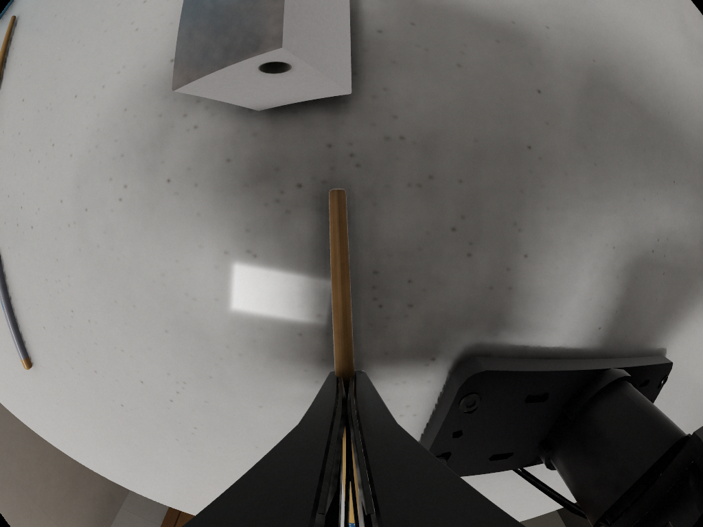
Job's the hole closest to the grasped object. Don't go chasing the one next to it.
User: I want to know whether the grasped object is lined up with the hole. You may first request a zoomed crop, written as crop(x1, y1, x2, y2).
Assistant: crop(140, 0, 480, 340)
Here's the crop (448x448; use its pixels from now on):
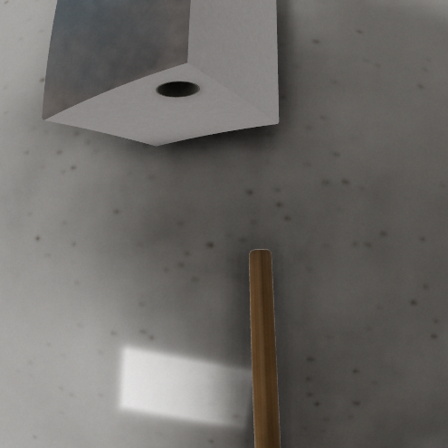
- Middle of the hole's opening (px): (177, 89)
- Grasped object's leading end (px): (260, 249)
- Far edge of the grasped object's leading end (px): (259, 248)
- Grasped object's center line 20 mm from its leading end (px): (263, 351)
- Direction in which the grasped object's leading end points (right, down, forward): [-0.02, -0.95, -0.30]
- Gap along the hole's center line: 27.5 mm
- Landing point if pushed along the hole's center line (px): (257, 108)
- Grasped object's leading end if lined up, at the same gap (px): (179, 253)
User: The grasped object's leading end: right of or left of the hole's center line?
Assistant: Right
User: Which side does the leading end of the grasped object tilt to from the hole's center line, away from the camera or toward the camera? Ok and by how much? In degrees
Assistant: Toward, 2°
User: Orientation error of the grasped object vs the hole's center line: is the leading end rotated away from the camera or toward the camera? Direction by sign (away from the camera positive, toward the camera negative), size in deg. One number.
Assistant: -2
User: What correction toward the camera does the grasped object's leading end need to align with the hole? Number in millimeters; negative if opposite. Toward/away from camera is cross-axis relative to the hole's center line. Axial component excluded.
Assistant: +10.5
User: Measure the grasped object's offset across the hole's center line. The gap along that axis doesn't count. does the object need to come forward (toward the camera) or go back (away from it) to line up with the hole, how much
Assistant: forward, 10.5 mm
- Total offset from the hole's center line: 17.4 mm
